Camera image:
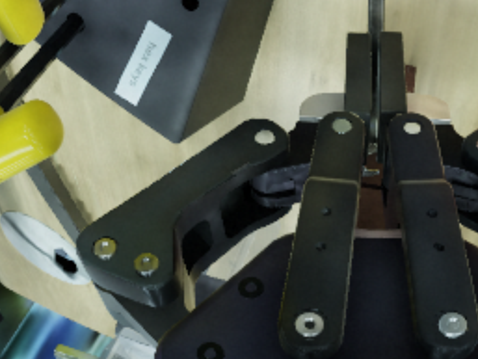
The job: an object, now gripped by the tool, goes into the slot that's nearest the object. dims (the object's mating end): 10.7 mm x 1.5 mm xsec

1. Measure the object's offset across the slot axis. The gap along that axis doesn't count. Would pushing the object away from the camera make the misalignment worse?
Yes
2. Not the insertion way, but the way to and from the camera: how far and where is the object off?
4.0 mm too far from the camera
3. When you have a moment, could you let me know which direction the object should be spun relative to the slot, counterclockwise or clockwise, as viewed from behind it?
Clockwise
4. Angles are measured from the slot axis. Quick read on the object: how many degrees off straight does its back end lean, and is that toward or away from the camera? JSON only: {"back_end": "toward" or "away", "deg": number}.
{"back_end": "away", "deg": 14}
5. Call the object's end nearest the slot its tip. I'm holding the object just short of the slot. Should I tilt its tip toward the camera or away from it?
Away from the camera.
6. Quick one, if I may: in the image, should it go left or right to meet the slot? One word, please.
right
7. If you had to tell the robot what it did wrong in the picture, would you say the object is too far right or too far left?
I'd say it's too far left.
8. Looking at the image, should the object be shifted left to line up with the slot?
No
